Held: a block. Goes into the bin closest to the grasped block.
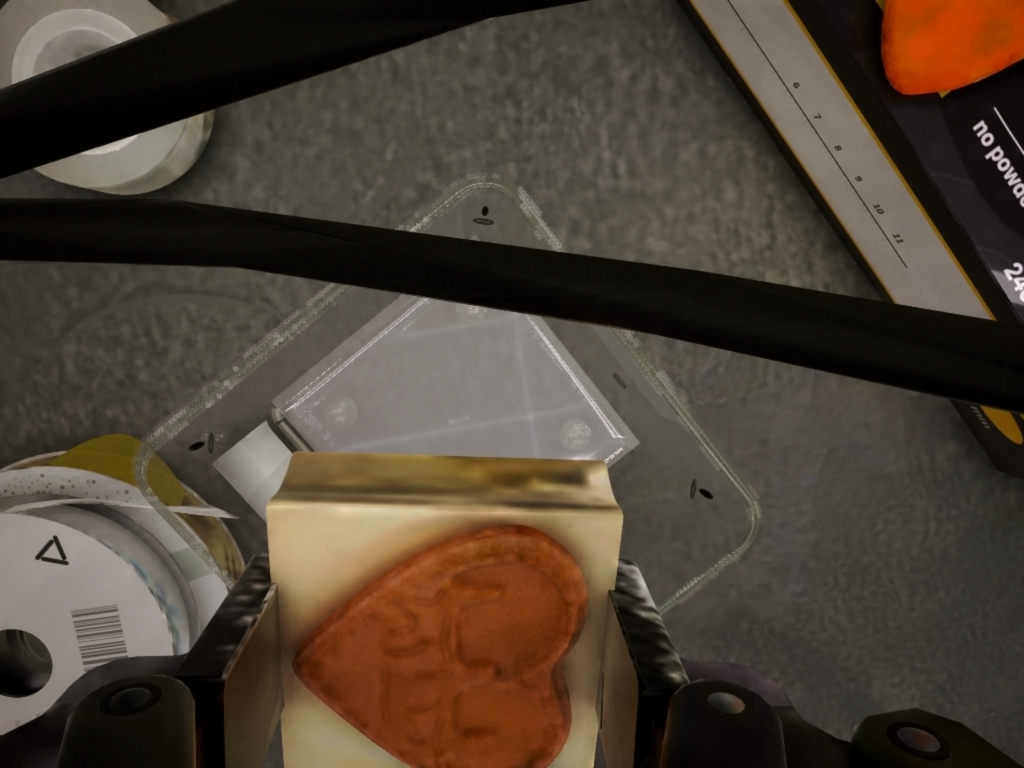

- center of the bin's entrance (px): [457, 498]
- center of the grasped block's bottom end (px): [447, 585]
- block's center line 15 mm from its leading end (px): [443, 643]
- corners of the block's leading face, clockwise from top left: [293, 450], [605, 459], [579, 701], [307, 698]
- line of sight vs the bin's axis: 17°
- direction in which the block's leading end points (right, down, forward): [-0.04, -0.36, 0.93]
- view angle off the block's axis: 36°
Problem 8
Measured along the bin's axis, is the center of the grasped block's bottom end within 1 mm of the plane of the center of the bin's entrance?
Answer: no
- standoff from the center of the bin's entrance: 30 mm
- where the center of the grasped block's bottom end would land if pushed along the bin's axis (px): [451, 528]
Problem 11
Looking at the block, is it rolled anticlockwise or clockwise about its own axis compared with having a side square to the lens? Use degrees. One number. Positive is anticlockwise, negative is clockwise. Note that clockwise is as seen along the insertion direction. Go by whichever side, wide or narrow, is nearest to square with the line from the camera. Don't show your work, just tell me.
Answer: 2
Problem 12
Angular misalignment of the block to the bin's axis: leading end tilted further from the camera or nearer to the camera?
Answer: nearer
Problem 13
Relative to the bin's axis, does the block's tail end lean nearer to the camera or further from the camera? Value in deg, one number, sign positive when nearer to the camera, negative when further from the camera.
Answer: -12
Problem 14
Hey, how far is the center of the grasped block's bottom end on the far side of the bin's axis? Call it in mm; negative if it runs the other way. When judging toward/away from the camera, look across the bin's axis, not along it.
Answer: 7
